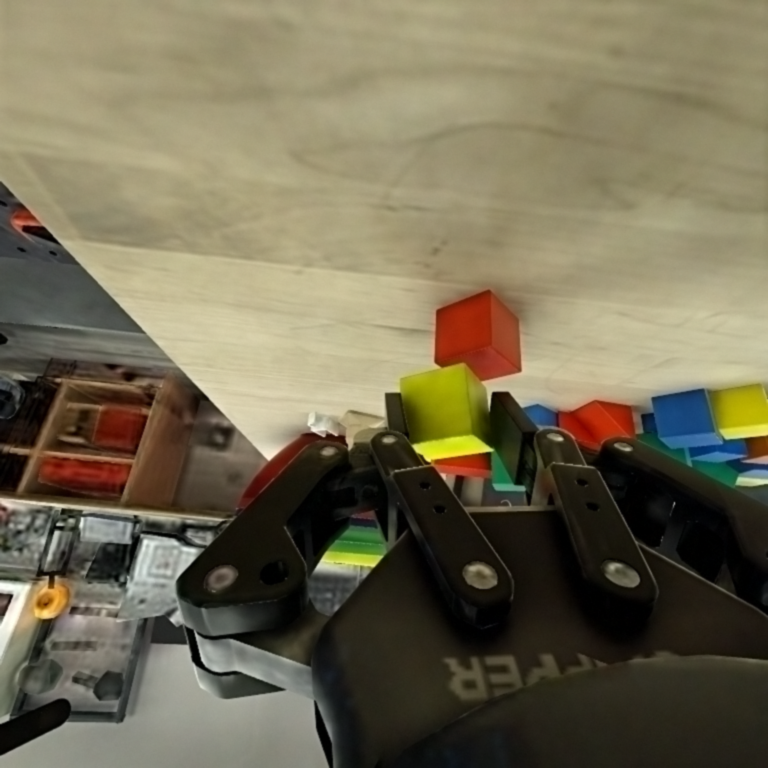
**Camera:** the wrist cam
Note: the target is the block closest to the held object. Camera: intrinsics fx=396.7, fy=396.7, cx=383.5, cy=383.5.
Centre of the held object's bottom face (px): (444, 382)
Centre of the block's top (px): (478, 368)
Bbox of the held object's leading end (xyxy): [398, 361, 486, 399]
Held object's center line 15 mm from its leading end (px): (447, 415)
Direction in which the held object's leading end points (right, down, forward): [-0.02, -0.92, 0.40]
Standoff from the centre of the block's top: 12.1 mm
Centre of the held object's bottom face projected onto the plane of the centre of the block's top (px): (444, 357)
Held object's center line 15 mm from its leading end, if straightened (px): (443, 415)
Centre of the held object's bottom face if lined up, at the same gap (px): (478, 392)
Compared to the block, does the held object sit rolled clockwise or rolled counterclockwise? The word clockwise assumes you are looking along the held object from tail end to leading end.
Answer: Clockwise
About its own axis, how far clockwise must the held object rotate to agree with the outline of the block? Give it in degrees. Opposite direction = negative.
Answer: -12
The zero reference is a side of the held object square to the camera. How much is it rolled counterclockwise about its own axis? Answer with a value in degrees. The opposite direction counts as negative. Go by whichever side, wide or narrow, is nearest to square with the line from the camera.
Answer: 20
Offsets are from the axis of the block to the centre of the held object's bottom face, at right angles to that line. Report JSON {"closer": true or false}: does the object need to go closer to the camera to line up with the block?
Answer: {"closer": false}
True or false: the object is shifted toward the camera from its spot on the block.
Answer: True
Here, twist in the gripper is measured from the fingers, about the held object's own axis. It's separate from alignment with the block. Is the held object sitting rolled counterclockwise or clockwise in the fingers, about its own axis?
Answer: Counterclockwise
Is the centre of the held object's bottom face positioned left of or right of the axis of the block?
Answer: Left
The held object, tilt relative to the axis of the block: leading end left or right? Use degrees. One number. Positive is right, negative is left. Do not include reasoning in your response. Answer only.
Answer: -6
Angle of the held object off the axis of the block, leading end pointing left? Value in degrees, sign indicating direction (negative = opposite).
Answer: 6
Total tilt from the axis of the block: 6°
